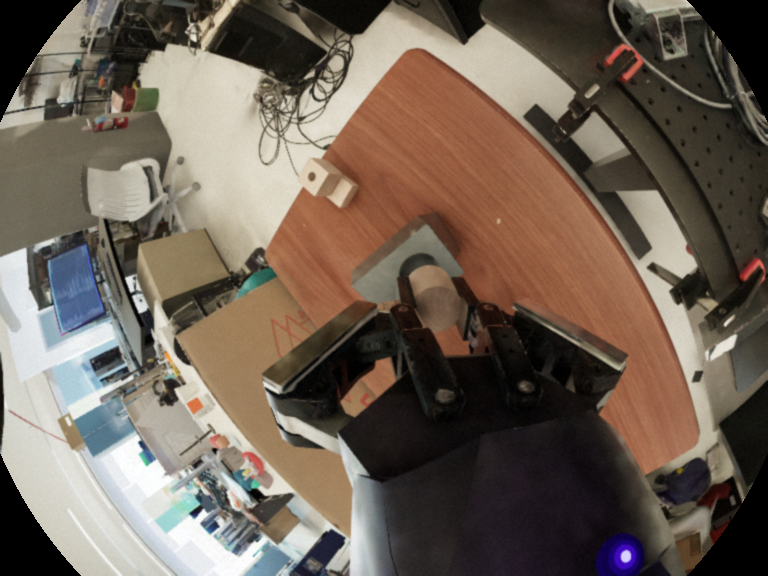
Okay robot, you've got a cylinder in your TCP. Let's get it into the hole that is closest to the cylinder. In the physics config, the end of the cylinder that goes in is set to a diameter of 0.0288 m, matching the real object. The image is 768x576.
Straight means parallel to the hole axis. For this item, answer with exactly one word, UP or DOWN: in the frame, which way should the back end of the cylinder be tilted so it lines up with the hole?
UP
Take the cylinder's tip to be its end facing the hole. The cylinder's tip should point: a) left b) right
a
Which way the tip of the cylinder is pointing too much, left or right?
It points too much to the right.
